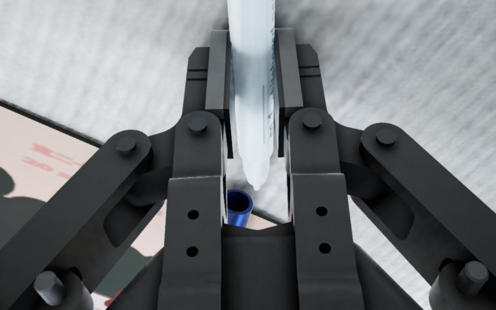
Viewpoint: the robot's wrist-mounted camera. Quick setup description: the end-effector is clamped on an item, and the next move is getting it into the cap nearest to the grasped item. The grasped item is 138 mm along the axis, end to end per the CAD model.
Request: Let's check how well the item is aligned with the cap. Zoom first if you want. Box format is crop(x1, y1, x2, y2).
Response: crop(200, 120, 320, 240)
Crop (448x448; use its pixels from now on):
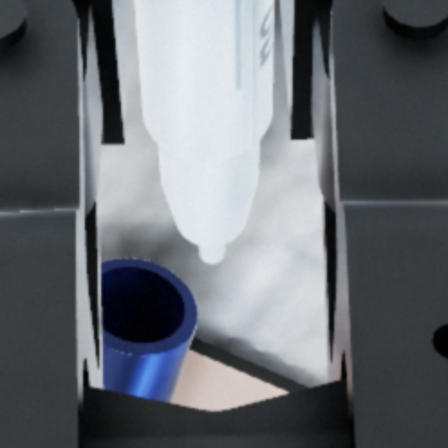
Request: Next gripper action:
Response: Tilt the item's tail end 11 degrees right and 11 degrees to the far side, pivoting on its leading end. Move the item 7 mm left and 6 mm to the near side. Then slide it straight in.
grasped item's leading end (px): (211, 253)
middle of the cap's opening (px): (136, 304)
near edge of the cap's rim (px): (124, 340)
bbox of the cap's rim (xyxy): [87, 266, 184, 343]
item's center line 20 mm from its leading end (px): (208, 148)
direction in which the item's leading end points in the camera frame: [0.03, 0.62, 0.79]
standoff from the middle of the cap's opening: 6 mm
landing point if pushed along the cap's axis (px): (201, 287)
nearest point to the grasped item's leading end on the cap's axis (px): (145, 270)
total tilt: 15 degrees
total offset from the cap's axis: 9 mm
